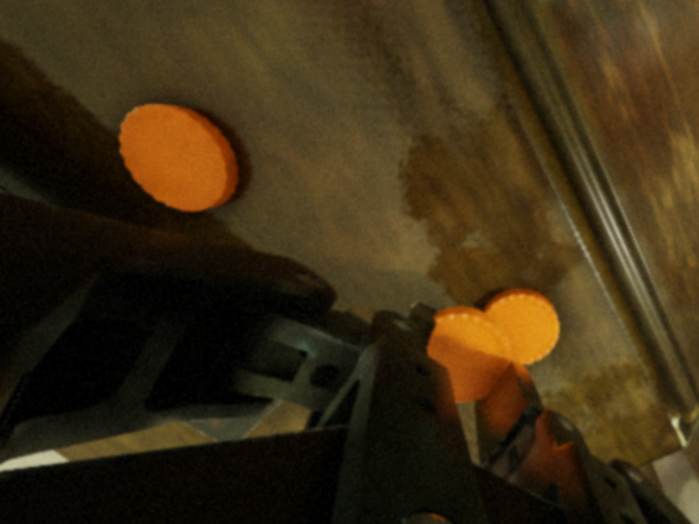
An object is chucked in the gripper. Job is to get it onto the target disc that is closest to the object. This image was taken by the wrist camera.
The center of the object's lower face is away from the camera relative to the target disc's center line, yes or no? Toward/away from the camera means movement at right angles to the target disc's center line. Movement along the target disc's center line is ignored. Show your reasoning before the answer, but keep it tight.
Leading end at (461, 351), target disc at (519, 331)
Gap along the axis ≈ 25.0 mm
Pushed straight on, it lands at (468, 318)
Its miss has a component of 9.4 px toward the camera
Scale that way ≈ 2.27 px/mm
Offset = 9.4 / 2.27 = 4.1 mm
Answer: No
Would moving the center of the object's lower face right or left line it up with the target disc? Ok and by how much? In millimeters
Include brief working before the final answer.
Leading end at (461, 351), target disc at (519, 331)
Gap along the axis ≈ 25.0 mm
Pushed straight on, it lands at (468, 318)
Its miss has a component of 52.1 px left
Scale that way ≈ 2.54 px/mm
Offset = 52.1 / 2.54 = 20.5 mm
Answer: 20.5 mm right
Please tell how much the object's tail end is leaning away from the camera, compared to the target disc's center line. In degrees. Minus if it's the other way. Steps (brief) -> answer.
Leading end at (461, 351)
10 mm back along its center line: (459, 365)
If it were straight, that would be at (458, 367)
The difference has a component of 2.1 px toward the camera
At about 2.74 px/mm, that's 2.1 / 2.74 = 0.8 mm
Its tail end leans asin(0.8 / 10) = 5° that way, so its leading end points away from the camera
Answer: -5
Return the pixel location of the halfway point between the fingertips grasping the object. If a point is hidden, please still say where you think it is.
(456, 359)
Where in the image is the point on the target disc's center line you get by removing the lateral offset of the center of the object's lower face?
(521, 365)
